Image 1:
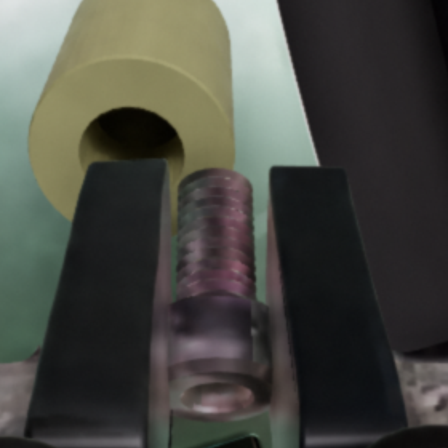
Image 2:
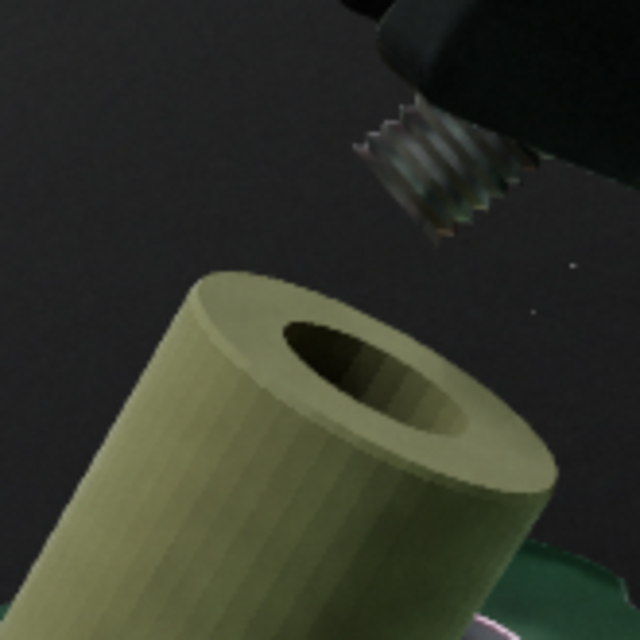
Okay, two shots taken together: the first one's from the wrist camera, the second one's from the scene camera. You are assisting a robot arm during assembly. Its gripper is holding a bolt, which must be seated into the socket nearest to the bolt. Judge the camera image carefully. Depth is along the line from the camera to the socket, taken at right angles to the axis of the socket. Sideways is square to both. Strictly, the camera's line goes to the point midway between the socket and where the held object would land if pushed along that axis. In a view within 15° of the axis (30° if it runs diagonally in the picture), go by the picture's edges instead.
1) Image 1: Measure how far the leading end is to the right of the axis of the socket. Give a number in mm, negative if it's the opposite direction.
+9.3

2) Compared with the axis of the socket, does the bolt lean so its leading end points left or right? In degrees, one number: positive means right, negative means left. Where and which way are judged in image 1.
-3

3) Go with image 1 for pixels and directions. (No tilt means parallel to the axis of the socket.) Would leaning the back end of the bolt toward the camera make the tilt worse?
No
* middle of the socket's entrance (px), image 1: (131, 156)
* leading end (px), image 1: (215, 191)
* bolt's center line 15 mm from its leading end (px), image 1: (216, 316)
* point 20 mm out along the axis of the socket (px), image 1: (115, 250)
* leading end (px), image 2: (395, 196)
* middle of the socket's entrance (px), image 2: (375, 378)
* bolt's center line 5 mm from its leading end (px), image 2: (463, 143)
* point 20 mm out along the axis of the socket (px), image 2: (553, 82)
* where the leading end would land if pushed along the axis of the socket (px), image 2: (329, 308)
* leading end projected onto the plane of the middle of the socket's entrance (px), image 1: (215, 157)
